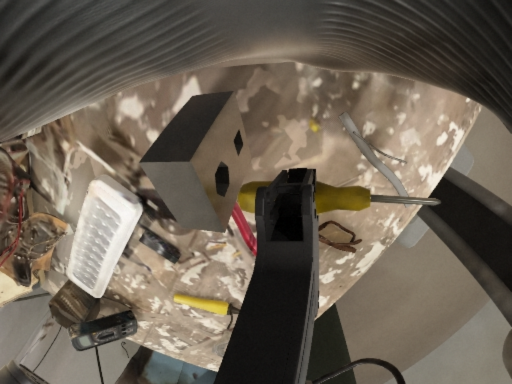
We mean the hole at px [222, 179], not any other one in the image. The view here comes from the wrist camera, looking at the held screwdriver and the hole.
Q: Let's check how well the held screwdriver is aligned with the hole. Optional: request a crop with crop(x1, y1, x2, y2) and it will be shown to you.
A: crop(170, 80, 390, 300)
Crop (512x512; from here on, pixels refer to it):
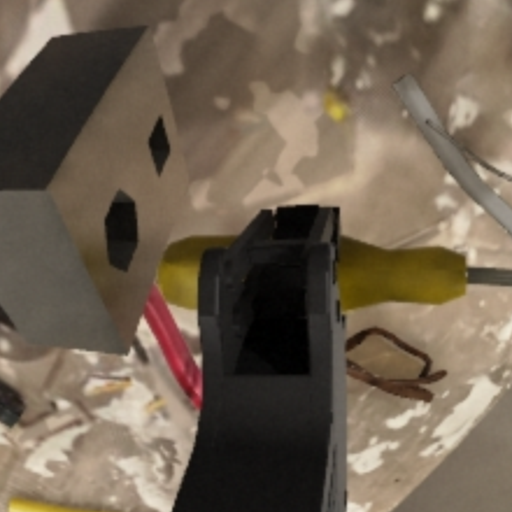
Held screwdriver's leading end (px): (163, 275)
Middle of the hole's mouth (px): (122, 231)
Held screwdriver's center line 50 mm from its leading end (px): (311, 276)
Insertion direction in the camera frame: [-0.96, -0.05, 0.28]
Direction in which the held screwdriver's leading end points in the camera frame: [-0.94, 0.00, 0.35]
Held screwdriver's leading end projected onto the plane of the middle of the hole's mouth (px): (135, 273)
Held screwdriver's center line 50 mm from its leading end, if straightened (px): (312, 283)
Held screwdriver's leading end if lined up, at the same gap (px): (152, 232)
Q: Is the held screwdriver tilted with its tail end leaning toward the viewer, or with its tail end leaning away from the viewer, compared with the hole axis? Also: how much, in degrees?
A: Toward, 4 deg
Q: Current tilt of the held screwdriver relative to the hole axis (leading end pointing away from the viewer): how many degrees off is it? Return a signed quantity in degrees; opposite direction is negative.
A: 4
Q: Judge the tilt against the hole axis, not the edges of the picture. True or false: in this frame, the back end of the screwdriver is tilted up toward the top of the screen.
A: True
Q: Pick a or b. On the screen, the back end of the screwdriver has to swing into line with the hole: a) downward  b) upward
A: a
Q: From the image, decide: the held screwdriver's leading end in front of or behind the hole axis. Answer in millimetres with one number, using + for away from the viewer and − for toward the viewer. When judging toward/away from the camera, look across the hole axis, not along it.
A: 12
